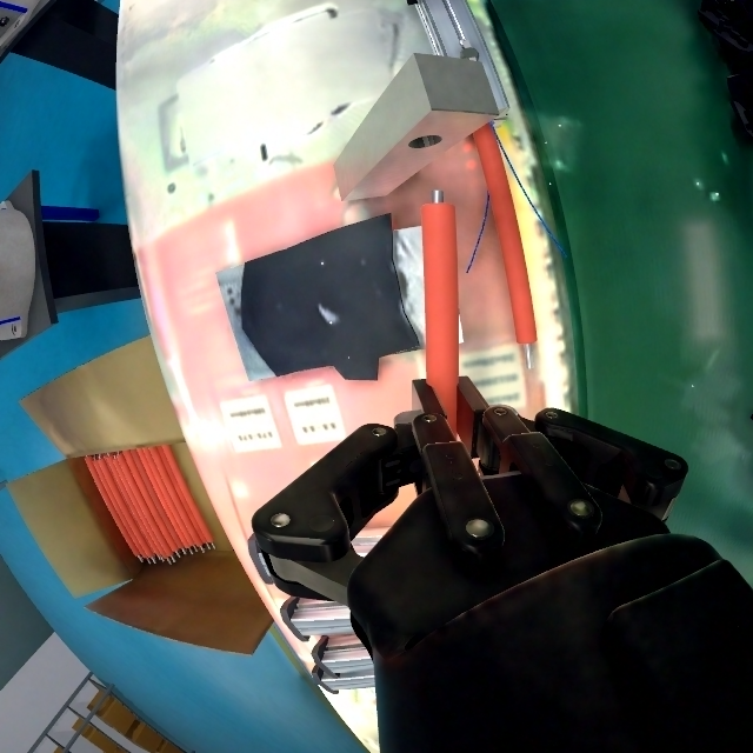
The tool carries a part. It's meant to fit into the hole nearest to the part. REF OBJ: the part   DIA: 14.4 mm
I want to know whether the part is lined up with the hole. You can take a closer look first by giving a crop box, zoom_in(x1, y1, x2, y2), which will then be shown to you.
zoom_in(300, 70, 550, 320)
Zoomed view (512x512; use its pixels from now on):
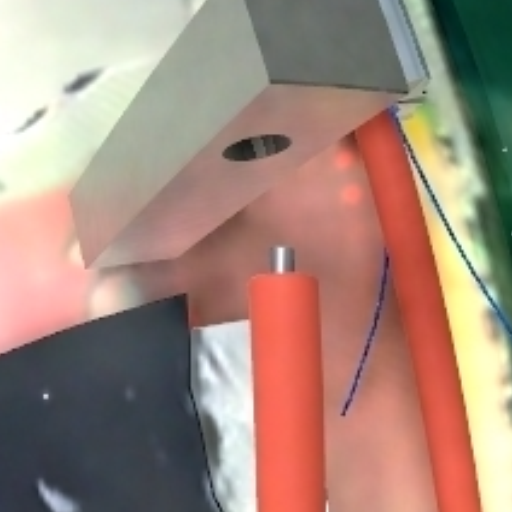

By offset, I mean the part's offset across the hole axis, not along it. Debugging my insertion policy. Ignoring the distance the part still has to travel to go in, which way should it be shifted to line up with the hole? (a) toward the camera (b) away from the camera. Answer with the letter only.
b

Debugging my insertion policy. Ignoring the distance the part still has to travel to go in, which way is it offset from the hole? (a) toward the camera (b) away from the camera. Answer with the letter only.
a

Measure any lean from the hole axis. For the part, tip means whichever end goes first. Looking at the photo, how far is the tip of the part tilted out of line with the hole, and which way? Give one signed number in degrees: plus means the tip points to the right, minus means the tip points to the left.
10°

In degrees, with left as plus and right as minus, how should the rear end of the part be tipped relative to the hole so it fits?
-10°

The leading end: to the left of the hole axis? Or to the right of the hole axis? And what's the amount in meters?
0.0003 m left
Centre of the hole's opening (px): (256, 148)
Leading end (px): (281, 247)
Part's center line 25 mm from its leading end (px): (287, 364)
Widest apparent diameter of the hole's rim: 70 px
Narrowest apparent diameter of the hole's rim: 23 px
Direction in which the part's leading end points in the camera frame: [-0.05, -0.96, -0.28]
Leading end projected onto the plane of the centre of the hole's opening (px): (254, 142)
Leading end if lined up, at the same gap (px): (283, 251)
